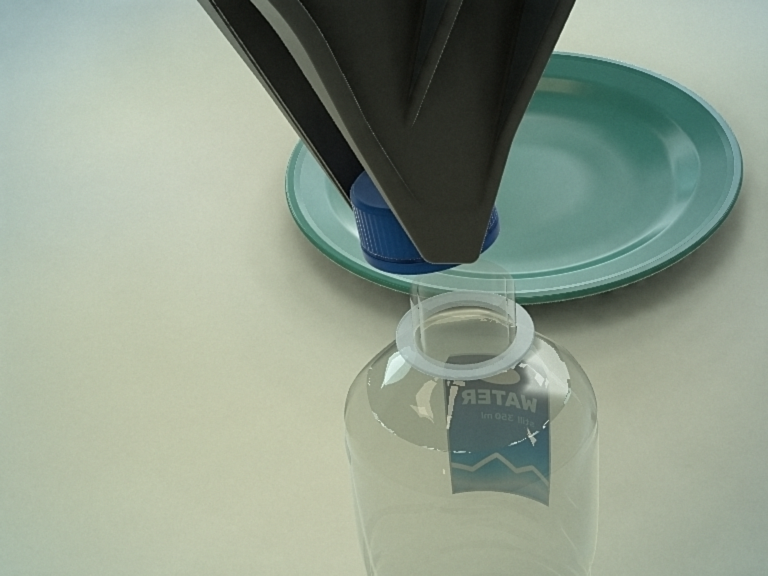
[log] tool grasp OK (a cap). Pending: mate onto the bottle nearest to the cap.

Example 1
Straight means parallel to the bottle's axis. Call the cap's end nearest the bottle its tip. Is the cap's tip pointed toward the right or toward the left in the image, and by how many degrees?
Toward the right, 7°

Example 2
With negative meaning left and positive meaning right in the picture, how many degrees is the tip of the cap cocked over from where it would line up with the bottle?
7°

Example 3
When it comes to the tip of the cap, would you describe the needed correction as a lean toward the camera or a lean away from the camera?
Away

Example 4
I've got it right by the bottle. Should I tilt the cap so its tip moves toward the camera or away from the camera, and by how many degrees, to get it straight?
Tip away from the camera, 7°

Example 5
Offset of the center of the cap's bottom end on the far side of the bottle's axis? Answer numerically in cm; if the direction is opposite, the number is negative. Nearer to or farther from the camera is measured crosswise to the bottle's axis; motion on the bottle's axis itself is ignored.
-0.79

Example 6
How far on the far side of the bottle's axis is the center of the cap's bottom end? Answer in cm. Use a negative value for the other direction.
-0.79

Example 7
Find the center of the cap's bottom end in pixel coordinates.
[431, 238]

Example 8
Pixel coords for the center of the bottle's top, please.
[462, 288]

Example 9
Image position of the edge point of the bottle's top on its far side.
[459, 257]

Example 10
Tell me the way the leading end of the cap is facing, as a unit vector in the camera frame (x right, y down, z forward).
[0.21, 0.85, 0.49]

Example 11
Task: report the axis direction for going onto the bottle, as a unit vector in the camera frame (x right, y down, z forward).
[0.08, 0.80, 0.60]

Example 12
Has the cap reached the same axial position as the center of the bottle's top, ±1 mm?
no

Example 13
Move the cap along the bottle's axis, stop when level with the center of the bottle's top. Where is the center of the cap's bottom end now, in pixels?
[436, 312]
